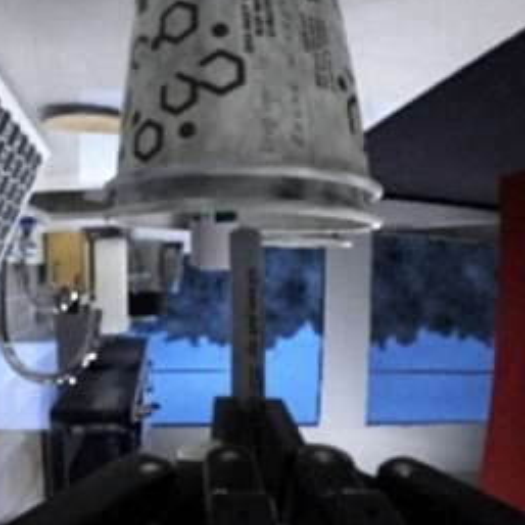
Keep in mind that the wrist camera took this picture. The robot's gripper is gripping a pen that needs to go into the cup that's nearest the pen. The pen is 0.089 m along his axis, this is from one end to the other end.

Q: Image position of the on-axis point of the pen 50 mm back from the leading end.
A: (247, 386)
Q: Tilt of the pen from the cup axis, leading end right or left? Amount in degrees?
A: left, 1 degree
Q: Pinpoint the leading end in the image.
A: (245, 235)
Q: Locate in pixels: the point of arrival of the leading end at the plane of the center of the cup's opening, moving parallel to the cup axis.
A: (244, 222)
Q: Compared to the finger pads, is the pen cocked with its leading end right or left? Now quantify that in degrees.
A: 0 degrees
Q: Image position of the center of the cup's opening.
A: (243, 222)
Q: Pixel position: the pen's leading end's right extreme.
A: (261, 235)
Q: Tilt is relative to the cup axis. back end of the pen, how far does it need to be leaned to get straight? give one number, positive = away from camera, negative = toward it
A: +23°
